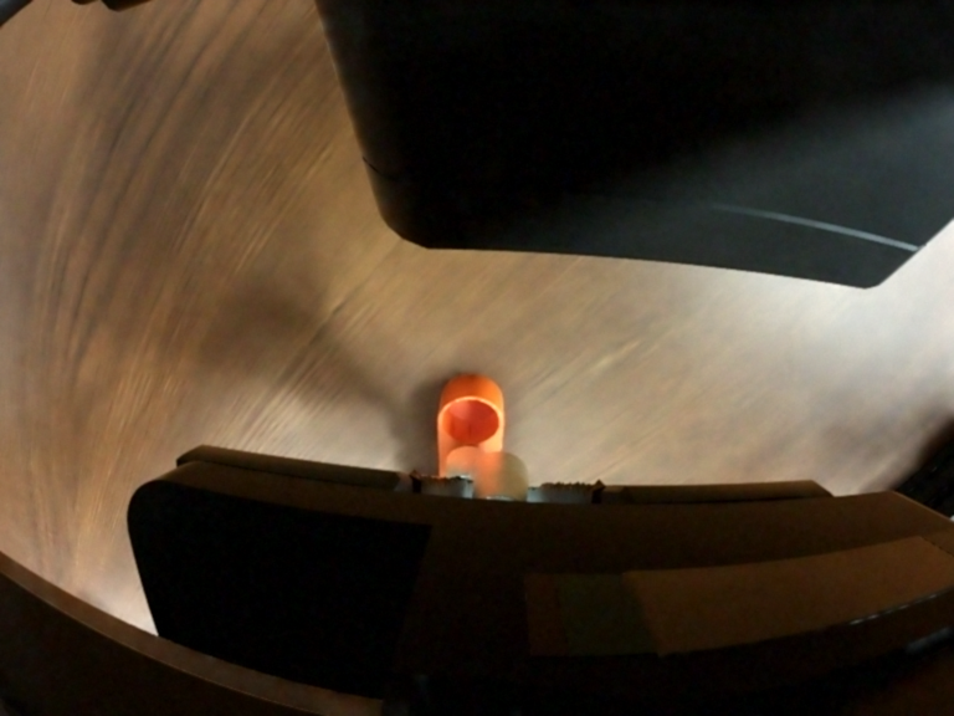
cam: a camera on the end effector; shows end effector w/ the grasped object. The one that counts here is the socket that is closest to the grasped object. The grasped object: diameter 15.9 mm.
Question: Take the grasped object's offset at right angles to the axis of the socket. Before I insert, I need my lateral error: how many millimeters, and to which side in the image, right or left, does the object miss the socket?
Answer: 8.0 mm, right
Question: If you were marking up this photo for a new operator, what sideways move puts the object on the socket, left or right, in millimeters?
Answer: Left, 8.0 mm
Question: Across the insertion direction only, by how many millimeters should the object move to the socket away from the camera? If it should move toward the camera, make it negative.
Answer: -8.1 mm
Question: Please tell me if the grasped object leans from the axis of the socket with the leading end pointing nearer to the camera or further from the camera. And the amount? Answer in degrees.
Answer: 14° further
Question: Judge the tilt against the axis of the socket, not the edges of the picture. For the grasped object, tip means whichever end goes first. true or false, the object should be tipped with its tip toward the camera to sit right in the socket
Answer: true
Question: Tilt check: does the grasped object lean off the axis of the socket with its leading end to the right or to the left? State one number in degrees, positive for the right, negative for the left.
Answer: 2
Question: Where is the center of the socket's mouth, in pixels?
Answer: [470, 422]
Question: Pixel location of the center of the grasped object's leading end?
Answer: [499, 475]
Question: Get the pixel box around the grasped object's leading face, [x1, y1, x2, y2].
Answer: [469, 450, 528, 499]
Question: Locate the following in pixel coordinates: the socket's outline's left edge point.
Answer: [442, 421]
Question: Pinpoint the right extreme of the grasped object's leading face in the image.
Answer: [528, 476]
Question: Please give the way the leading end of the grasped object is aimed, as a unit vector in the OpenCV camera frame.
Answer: [0.05, -0.30, 0.95]
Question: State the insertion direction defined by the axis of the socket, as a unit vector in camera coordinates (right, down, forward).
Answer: [0.02, -0.52, 0.85]
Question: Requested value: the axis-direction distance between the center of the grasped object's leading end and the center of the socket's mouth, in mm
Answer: 12.9
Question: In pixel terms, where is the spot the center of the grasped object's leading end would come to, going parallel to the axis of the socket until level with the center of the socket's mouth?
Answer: [498, 444]
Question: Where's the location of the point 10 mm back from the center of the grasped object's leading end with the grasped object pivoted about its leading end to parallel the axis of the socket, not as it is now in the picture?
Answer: [499, 503]
